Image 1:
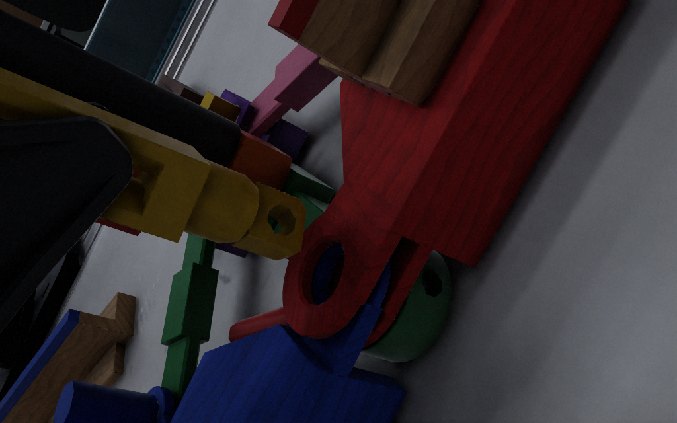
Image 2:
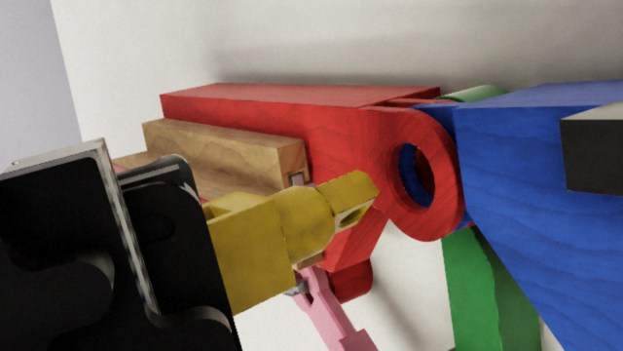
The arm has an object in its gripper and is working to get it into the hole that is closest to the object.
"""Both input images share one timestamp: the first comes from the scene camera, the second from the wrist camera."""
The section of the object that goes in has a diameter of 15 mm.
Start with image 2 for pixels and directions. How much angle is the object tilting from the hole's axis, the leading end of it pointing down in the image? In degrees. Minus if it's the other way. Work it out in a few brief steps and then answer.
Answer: Leading end at [365, 193]
30 mm back along its center line: [271, 234]
If it were straight, that would be at [267, 226]
The difference has a component of 9.1 px down in the image
At about 4.1 px/mm, that's 9.1 / 4.1 = 2.2 mm
Its rear end leans asin(2.2 / 30) = 4° that way, so its leading end points up in the image
Answer: -4
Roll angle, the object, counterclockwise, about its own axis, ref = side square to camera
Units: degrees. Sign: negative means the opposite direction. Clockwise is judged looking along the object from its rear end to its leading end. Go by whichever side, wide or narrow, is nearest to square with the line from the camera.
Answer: 19
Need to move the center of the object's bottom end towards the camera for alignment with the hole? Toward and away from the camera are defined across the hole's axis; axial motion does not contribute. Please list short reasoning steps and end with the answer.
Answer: Image 2: leading end at [365, 193], hole at [408, 177]
Image 1: leading end at [298, 233], hole at [320, 270]
Let g be the gap along the axis, d the offset away from image 2's camera, and s the offset downward in image 2
s ≈ 0.5 mm
In image 2 it looks 12.2 mm out along the axis: 0.8 g + 0.59 d = 12.2
In image 1 it looks -7.2 mm across the axis (down is positive): -1.0 d + 0.06 s = -7.2
Solving: g = 9.9 mm, d = 7.2 mm
Answer: Yes
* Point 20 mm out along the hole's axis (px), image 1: [257, 247]
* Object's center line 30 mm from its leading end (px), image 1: [191, 194]
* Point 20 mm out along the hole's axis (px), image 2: [347, 197]
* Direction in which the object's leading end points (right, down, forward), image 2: [0.81, -0.32, 0.49]
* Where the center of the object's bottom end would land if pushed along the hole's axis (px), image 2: [394, 184]
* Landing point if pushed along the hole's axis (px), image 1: [327, 244]
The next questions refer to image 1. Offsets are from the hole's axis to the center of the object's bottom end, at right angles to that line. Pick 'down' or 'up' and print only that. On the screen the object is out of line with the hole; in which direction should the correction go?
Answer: down
